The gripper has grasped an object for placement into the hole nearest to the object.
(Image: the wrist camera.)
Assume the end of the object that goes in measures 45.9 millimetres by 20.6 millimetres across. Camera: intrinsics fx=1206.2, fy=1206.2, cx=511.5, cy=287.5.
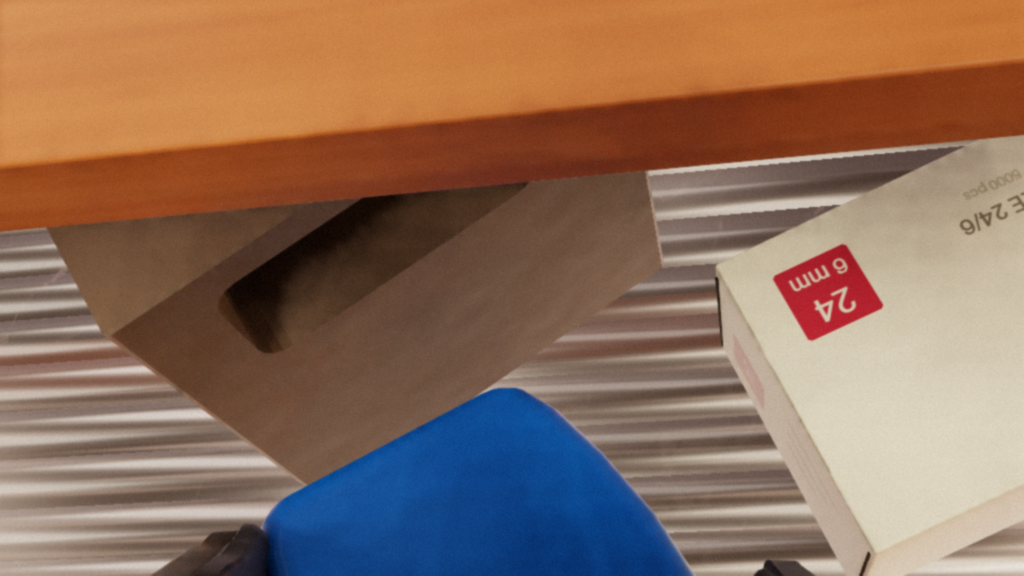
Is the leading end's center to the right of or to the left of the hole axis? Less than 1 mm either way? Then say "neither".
Left
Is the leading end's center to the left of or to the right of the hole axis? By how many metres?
Left, 0.0158 m
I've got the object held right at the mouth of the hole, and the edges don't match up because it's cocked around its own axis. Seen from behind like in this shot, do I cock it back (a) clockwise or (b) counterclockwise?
b
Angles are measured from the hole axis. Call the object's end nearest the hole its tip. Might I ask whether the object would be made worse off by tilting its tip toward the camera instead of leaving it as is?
No
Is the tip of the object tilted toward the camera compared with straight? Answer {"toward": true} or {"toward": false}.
{"toward": false}
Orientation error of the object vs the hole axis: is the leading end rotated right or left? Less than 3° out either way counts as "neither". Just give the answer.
neither
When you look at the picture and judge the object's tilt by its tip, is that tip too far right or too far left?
The tip is too far right.
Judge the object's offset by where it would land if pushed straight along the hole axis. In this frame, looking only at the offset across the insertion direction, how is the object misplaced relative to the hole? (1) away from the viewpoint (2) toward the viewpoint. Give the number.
1
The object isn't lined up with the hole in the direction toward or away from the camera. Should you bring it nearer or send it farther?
Nearer
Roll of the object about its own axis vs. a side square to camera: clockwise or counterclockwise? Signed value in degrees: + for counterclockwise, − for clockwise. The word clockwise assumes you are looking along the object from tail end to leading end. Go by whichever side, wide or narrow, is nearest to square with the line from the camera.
-7
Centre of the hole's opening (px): (384, 235)
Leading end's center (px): (393, 466)
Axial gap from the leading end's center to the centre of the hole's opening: 0.0270 m
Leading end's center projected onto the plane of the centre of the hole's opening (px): (297, 313)
